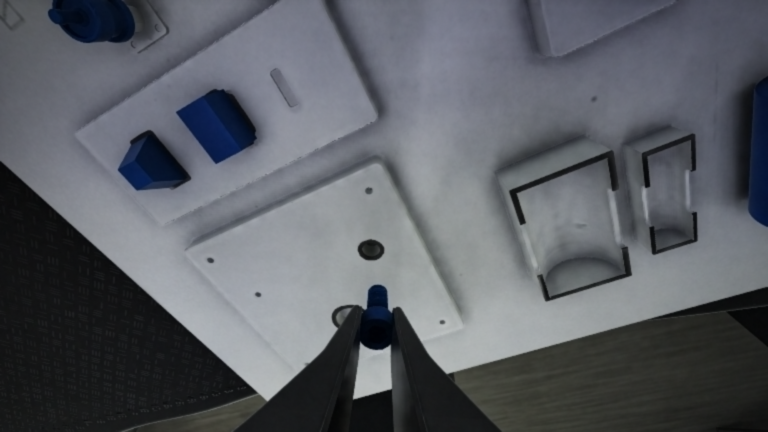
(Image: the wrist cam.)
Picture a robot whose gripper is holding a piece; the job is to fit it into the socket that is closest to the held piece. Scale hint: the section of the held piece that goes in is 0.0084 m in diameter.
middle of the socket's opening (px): (371, 250)
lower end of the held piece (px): (377, 292)
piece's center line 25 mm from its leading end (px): (376, 329)
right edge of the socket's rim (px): (380, 251)
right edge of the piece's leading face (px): (387, 293)
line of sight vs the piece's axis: 30°
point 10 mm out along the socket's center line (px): (369, 263)
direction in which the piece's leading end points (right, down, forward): [0.00, -0.29, 0.96]
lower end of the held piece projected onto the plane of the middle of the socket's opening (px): (379, 256)
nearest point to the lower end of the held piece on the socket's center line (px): (367, 286)
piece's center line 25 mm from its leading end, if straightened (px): (375, 341)
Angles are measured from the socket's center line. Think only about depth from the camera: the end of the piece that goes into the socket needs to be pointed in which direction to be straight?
Toward the camera
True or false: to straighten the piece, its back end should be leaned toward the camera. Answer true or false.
false
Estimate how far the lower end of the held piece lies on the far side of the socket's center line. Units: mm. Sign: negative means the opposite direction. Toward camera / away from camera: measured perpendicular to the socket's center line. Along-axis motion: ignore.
3.1
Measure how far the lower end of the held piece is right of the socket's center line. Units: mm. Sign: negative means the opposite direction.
4.5
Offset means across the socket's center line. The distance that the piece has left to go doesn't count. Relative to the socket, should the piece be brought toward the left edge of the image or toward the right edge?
It should be brought toward the left edge.
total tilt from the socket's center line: 13°
